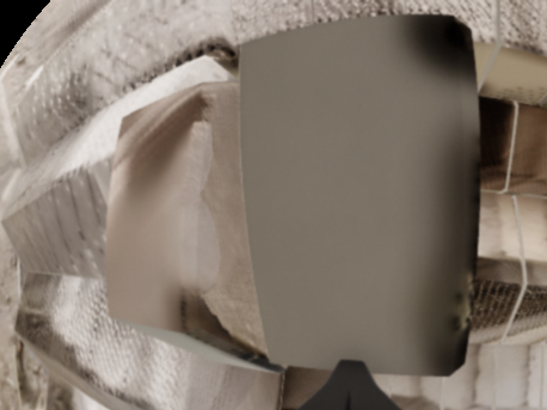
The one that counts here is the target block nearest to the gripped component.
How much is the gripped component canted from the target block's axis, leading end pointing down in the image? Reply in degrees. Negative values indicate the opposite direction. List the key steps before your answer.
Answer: Leading end at (327, 193)
50 mm back along its center line: (407, 191)
If it were straight, that would be at (407, 193)
The difference has a component of 2.4 px up in the image
At about 1.64 px/mm, that's 2.4 / 1.64 = 1.5 mm
Its back end leans asin(1.5 / 50) = 2° that way, so its leading end points down in the image
=> 2
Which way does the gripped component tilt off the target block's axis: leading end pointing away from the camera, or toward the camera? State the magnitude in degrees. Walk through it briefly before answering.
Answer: If it were straight, the gripped component would be seen about 74° from end-on
It's seen about 73° from end-on
Its back end leans 74 - 73 = 1° toward the camera, so its leading end points away from the camera
=> 1 degree away
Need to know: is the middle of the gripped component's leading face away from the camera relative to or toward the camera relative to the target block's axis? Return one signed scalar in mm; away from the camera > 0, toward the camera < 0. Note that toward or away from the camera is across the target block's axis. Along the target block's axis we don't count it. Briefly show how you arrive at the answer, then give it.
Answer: Leading end at (327, 193), target block at (287, 221)
Gap along the axis ≈ 33.2 mm
Pushed straight on, it lands at (279, 195)
Its miss has a component of 7.7 px toward the camera
Scale that way ≈ 0.61 px/mm
Offset = 7.7 / 0.61 = 12.6 mm
=> -12.6
